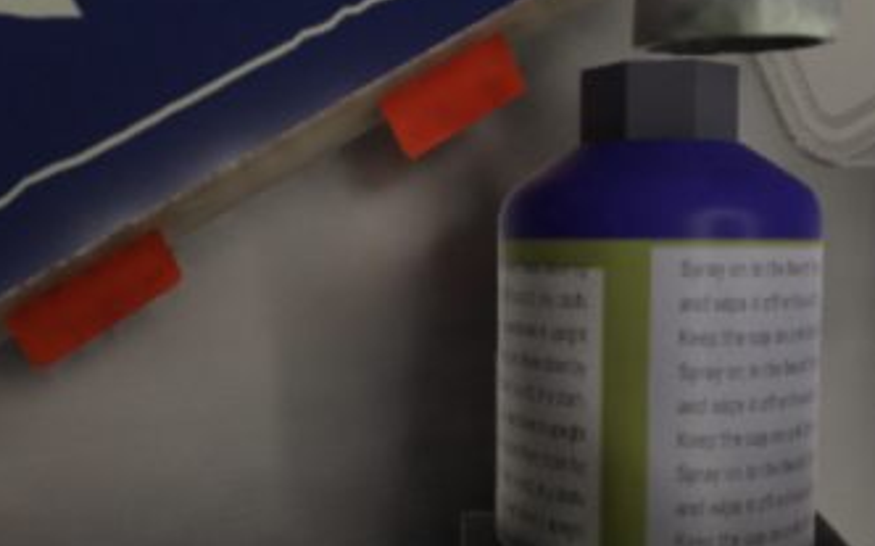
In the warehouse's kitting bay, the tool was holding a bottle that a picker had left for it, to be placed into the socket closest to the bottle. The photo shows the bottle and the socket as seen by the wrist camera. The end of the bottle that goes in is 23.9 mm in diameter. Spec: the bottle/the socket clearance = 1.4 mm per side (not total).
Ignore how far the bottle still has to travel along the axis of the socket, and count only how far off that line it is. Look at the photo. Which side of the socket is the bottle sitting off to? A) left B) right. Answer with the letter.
A
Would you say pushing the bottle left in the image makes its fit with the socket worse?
Yes
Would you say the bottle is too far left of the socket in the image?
Yes
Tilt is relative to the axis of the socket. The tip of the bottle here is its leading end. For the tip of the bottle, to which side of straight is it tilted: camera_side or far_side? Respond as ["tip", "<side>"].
["tip", "far_side"]
